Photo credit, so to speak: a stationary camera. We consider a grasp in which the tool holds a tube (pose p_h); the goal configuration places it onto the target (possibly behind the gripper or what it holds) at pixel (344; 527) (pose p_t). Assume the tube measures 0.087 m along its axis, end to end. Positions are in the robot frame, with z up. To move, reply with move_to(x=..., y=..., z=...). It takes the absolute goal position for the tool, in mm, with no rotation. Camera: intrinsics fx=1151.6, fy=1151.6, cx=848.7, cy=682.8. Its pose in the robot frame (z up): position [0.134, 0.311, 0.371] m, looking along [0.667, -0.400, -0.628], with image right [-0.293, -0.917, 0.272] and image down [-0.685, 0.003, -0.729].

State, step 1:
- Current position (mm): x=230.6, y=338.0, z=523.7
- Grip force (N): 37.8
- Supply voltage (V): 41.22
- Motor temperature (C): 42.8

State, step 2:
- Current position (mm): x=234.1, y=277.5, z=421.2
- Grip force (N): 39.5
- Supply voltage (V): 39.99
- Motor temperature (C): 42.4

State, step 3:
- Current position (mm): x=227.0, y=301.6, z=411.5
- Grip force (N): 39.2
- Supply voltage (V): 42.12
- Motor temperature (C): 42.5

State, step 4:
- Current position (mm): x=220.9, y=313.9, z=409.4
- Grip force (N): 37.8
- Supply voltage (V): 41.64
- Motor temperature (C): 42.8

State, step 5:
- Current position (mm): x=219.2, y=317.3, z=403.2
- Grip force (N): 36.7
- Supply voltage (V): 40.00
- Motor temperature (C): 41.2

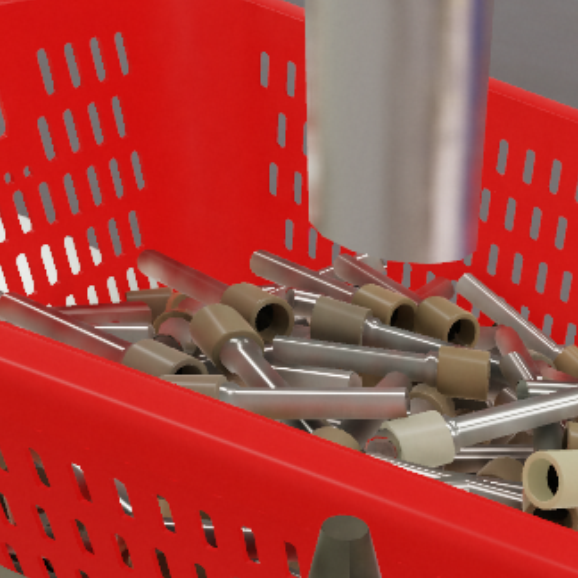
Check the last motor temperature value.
41.2 C

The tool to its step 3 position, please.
move_to(x=227.0, y=301.6, z=411.5)
